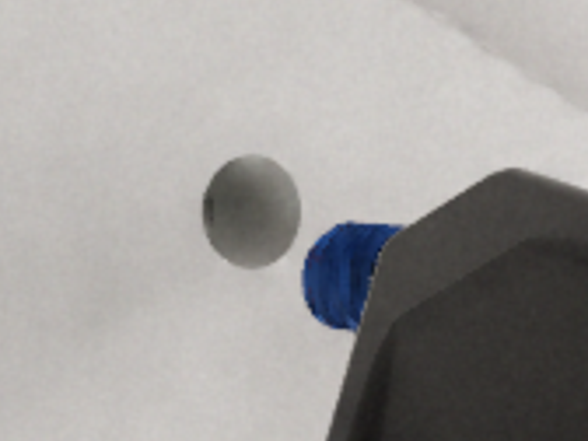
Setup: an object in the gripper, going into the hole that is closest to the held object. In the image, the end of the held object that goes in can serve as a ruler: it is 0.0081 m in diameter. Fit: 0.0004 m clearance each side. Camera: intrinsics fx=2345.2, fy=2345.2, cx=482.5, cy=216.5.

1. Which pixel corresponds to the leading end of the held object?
[345, 275]
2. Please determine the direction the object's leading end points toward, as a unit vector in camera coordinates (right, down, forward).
[-0.62, -0.04, 0.78]
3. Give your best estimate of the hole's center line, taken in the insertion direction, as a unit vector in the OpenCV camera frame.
[-0.60, -0.01, 0.80]
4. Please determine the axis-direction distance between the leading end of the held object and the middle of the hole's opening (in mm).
15.2 mm
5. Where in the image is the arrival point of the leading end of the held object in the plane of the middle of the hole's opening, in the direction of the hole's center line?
[240, 270]
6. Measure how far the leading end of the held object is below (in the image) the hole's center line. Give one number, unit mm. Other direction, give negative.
4.7
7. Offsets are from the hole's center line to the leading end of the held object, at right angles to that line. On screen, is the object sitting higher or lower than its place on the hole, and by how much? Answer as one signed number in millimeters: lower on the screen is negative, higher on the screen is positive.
-4.7 mm
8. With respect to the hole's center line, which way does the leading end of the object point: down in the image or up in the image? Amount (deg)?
up, 2°
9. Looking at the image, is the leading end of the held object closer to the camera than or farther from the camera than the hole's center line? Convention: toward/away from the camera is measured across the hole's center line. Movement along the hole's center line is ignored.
closer
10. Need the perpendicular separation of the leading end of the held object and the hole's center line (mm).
4.8 mm
